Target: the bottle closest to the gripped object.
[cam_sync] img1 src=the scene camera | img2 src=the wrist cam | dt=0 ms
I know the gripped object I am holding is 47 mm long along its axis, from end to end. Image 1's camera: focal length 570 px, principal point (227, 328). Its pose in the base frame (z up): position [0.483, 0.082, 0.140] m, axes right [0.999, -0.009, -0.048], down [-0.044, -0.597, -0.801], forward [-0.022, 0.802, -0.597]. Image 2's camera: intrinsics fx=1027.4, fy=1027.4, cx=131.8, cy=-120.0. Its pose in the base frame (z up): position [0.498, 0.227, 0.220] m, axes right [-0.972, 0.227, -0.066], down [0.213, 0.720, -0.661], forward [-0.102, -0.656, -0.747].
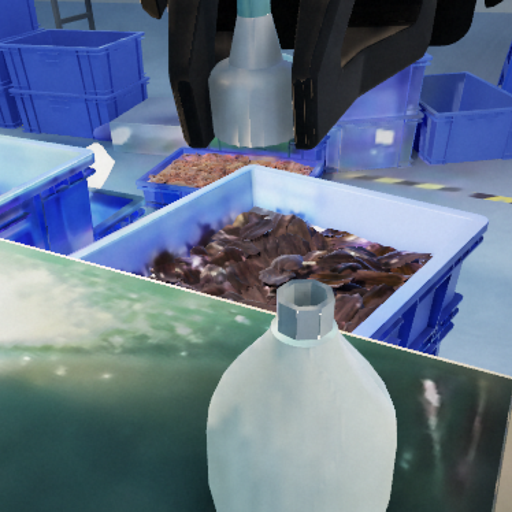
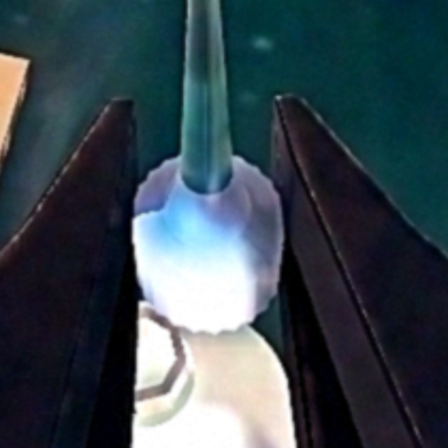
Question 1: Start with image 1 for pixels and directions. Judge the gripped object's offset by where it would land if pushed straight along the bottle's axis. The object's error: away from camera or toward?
Away from the camera.
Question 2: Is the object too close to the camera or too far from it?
Too far
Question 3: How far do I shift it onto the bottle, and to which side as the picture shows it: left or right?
9.3 mm to the right
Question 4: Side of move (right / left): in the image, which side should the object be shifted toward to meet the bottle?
Right
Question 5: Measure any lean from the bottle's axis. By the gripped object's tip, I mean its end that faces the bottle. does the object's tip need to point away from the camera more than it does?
no
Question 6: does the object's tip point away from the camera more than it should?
yes
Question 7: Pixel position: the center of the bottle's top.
(305, 294)
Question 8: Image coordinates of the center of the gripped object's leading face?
(258, 129)
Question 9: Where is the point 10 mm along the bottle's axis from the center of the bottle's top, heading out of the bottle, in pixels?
(307, 251)
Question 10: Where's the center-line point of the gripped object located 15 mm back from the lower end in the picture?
(255, 37)
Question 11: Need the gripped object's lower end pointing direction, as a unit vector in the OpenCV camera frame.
[0.08, 0.74, 0.67]
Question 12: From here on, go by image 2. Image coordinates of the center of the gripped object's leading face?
(208, 261)
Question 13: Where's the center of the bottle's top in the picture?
(140, 353)
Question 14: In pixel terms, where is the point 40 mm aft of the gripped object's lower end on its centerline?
(203, 31)
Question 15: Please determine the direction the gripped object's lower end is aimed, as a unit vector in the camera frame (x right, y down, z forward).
[0.06, 0.73, 0.68]
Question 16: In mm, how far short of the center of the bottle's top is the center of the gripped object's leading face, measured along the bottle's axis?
33.6 mm
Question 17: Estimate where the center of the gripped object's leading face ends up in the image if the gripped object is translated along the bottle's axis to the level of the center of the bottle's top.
(210, 357)
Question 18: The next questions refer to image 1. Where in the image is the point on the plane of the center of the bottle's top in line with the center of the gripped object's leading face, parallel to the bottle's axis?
(261, 288)
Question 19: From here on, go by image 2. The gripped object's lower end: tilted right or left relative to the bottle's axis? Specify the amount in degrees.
Left, 1°
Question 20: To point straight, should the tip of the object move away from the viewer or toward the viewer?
away
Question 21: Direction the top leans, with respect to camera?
Away from the camera.
